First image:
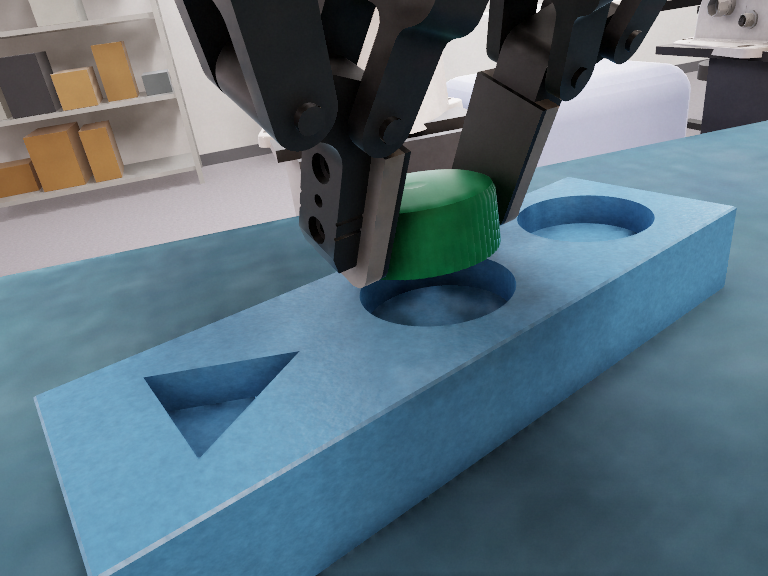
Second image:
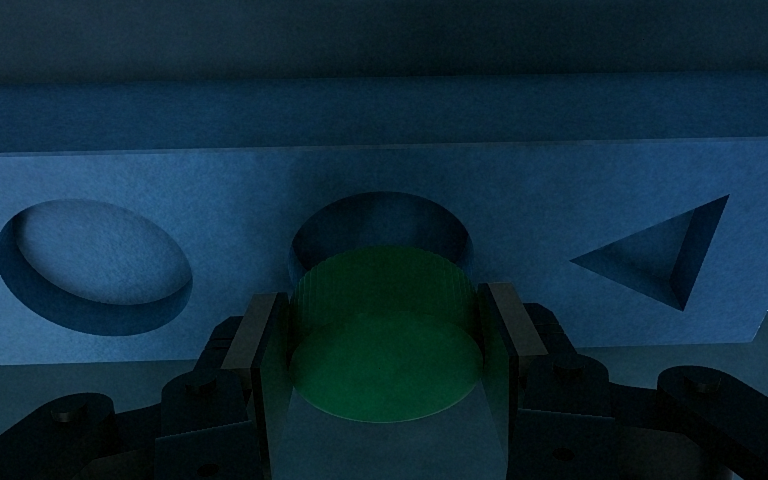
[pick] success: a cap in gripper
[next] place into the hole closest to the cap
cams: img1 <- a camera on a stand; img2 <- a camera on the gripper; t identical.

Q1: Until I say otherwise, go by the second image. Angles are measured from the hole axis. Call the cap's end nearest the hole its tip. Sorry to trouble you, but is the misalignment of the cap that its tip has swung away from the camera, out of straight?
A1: No
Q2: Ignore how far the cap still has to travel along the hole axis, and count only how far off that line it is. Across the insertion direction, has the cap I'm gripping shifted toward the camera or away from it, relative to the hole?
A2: It has shifted away from the camera.
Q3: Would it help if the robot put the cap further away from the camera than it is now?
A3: No
